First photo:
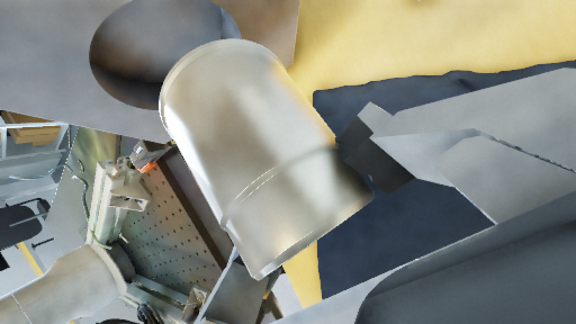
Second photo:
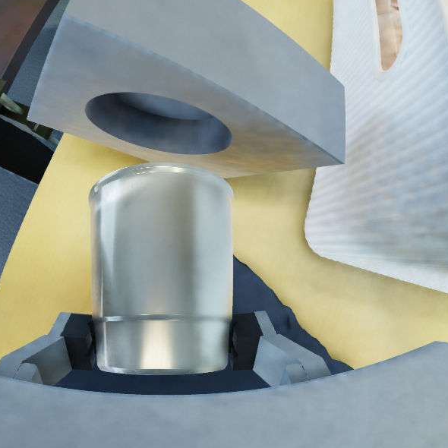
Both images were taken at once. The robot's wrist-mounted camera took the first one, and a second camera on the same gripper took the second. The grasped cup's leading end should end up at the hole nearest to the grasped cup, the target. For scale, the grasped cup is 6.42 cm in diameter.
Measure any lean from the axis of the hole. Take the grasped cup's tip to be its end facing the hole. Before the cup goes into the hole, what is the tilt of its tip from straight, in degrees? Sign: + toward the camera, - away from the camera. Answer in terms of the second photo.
-22°
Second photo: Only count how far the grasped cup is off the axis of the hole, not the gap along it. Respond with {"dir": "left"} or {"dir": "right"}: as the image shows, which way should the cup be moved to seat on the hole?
{"dir": "left"}
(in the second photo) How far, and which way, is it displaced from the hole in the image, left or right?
9 mm right
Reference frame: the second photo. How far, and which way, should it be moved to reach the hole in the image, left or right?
9 mm left
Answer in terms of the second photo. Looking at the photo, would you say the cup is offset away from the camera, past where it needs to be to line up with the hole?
Yes
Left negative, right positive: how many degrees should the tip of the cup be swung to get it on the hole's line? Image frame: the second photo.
11°
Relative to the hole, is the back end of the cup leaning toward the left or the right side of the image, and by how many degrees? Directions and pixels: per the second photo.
Toward the right side, 11 degrees
